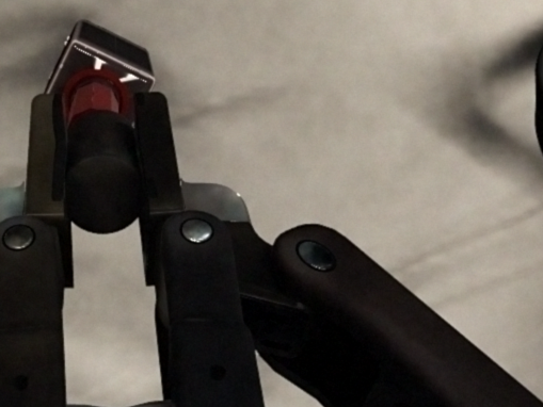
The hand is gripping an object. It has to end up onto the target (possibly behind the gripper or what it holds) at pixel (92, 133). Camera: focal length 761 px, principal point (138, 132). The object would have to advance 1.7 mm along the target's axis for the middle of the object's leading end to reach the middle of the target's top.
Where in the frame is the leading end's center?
(102, 143)
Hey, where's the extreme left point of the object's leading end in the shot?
(66, 142)
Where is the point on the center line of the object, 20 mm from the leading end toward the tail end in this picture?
(102, 170)
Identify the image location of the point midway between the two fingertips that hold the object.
(99, 125)
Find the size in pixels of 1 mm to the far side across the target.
4.0
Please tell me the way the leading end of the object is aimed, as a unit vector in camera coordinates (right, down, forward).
[-0.05, -0.27, 0.96]
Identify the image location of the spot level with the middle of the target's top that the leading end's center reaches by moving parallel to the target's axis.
(102, 141)
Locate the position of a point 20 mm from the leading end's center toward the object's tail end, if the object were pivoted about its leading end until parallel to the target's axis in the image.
(101, 171)
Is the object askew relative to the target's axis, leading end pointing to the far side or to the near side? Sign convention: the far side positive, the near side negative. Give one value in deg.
1
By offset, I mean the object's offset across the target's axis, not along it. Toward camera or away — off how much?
1.8 mm away from the camera.
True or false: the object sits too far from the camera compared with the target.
True
